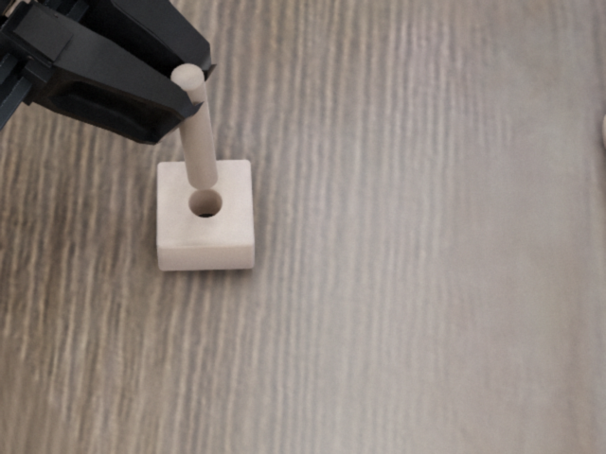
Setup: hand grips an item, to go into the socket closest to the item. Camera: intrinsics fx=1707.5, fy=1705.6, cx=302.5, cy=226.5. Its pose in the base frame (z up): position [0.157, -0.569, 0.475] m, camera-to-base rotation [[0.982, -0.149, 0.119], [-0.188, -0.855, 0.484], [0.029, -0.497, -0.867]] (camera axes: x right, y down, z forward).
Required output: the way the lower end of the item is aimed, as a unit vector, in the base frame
[0.04, -0.04, -1.00]
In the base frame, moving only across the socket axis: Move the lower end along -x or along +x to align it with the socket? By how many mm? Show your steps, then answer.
Move right ≈ 0.4 mm, along [0.99, -0.13, 0.00]
Move to the far side ≈ 0.2 mm, along [0.13, 0.99, 0.00]
x: 0.4 × 0.99 + 0.2 × 0.13 = 0.4 mm
Final answer: +x, 0.4 mm
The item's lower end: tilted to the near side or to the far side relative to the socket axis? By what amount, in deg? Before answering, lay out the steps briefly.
If it were straight, the item would be seen about 32° from end-on
It's seen about 33° from end-on
Its back end leans 33 - 32 = 1° to the far side, so its lower end points to the near side
Final answer: near side, 1 degree
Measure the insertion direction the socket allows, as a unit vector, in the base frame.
[0.00, 0.00, -1.00]
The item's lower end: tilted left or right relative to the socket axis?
right
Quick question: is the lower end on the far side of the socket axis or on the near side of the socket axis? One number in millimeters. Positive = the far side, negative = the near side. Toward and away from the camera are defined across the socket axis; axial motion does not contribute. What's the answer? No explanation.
-0.2
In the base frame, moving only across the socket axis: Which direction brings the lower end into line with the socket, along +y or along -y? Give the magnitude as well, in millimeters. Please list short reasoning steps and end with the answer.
Move right ≈ 0.4 mm, along [0.99, -0.13, 0.00]
Move to the far side ≈ 0.2 mm, along [0.13, 0.99, 0.00]
y: 0.4 × -0.13 + 0.2 × 0.99 = 0.1 mm
Final answer: +y, 0.1 mm
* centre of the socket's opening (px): x=205, y=202
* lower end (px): x=203, y=177
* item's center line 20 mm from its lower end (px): x=197, y=138
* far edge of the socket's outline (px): x=204, y=187
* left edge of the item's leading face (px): x=187, y=178
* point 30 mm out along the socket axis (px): x=203, y=148
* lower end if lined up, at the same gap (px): x=204, y=176
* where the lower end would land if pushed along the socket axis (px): x=204, y=202
